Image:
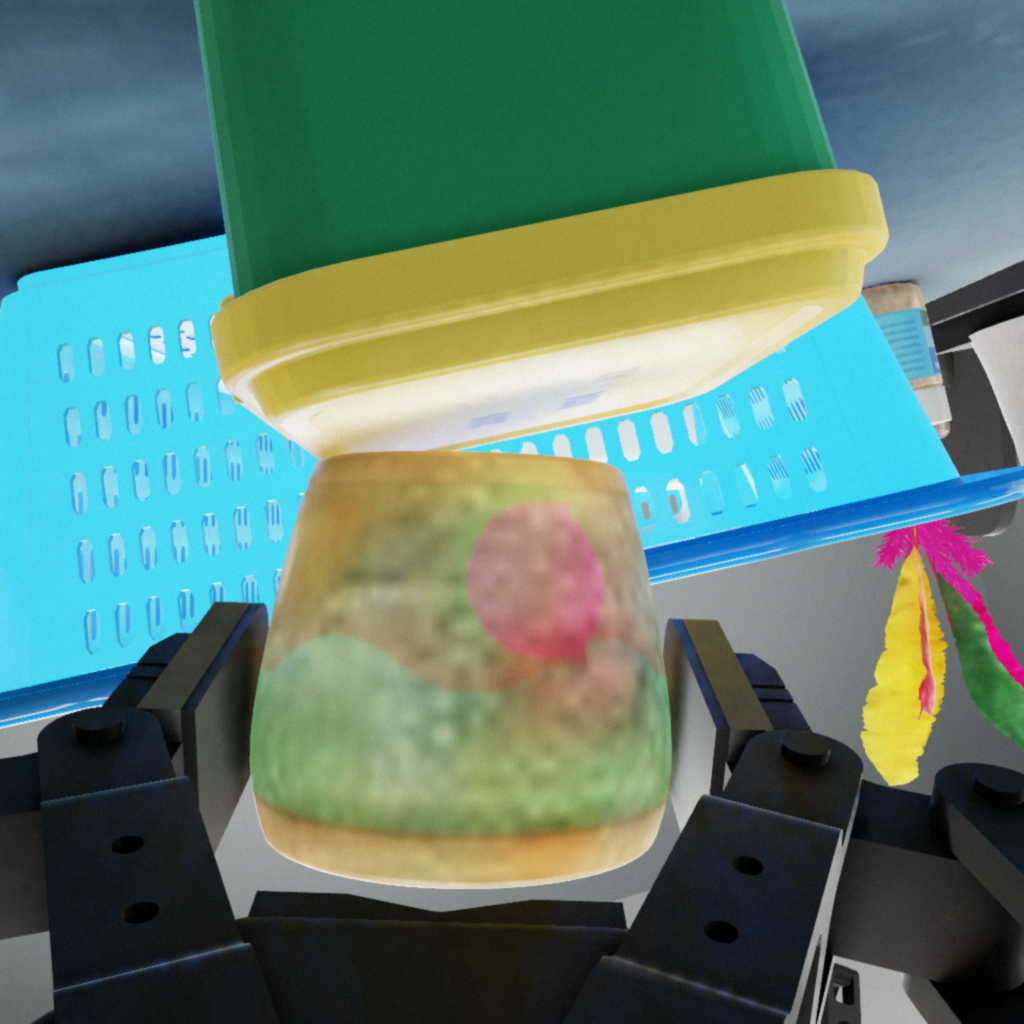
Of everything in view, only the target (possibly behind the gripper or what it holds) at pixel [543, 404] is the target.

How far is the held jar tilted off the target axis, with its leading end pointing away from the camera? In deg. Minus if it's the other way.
1
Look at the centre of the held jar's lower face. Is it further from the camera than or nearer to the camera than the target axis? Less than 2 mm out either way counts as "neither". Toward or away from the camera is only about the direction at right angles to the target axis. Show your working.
Leading end at (469, 464), target at (543, 404)
Gap along the axis ≈ 5.0 mm
Pushed straight on, it lands at (462, 430)
Its miss has a component of 8.1 px further from the camera
Scale that way ≈ 0.8 px/mm
Offset = 8.1 / 0.8 = 10.1 mm
So: Further
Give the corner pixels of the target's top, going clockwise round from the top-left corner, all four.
(245, 414), (908, 276), (702, 399), (335, 477)
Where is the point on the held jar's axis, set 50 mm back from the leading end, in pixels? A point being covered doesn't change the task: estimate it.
(461, 809)
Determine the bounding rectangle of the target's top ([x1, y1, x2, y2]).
[245, 276, 908, 477]
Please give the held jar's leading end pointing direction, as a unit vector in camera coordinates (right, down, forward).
[0.02, -1.00, 0.04]
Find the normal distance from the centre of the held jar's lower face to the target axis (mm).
15.7 mm
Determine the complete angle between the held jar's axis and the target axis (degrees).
14°
